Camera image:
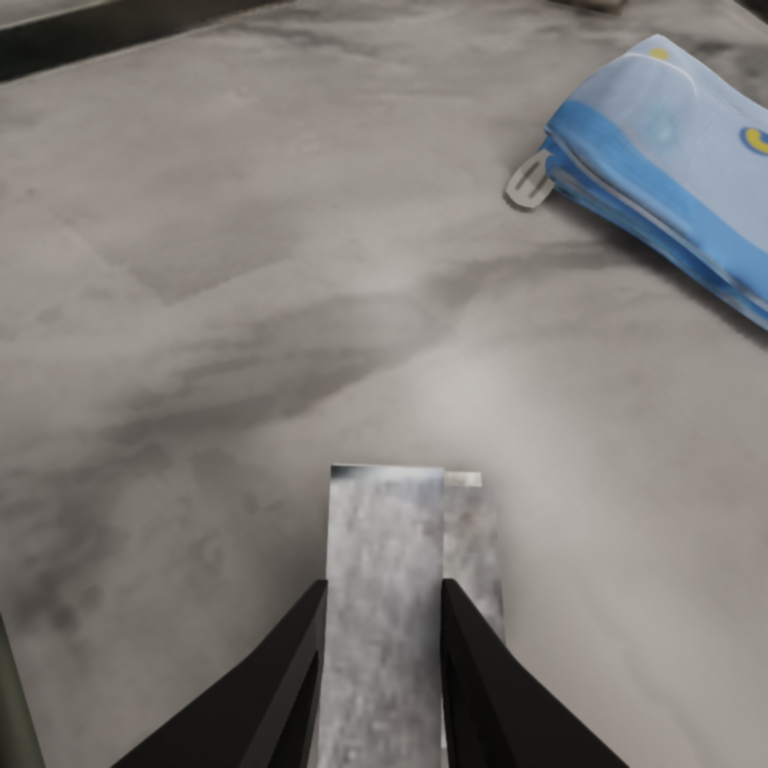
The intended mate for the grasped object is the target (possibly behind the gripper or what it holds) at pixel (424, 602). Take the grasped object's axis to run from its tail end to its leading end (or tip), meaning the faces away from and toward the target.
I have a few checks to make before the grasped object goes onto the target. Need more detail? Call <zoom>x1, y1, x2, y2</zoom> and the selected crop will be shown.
<zoom>200, 328, 640, 768</zoom>
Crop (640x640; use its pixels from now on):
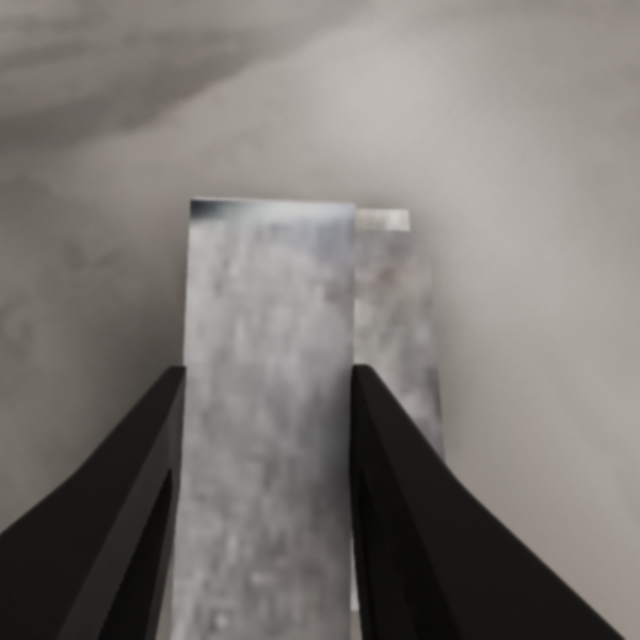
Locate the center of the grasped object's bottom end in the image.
[267, 411]
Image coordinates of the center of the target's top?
[326, 399]
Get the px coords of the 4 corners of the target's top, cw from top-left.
[217, 223], [429, 229], [458, 612], [198, 612]
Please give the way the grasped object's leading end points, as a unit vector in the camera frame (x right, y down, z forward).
[0.02, 0.13, 0.99]
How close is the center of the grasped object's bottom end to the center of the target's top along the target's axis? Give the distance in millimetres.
Can't tell exactly when looking along the axis: about 18 to 34 mm. A look from the side would help.
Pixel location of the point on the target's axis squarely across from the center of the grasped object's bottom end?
[348, 415]
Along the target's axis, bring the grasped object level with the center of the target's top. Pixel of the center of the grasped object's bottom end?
[259, 396]
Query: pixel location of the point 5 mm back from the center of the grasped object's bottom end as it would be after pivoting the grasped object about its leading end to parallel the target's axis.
[269, 414]
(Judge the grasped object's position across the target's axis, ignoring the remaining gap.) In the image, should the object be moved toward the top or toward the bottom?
Bottom
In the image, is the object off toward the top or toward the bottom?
Top
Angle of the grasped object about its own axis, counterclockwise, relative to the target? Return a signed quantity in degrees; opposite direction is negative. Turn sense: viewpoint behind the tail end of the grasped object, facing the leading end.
0
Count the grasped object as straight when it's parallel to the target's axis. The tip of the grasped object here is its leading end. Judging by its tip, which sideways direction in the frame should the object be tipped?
Left
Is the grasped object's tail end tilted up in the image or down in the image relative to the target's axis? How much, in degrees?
Down, 14 deg
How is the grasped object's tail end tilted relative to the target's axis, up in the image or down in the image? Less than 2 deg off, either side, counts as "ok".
Down
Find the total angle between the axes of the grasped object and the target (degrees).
15 deg
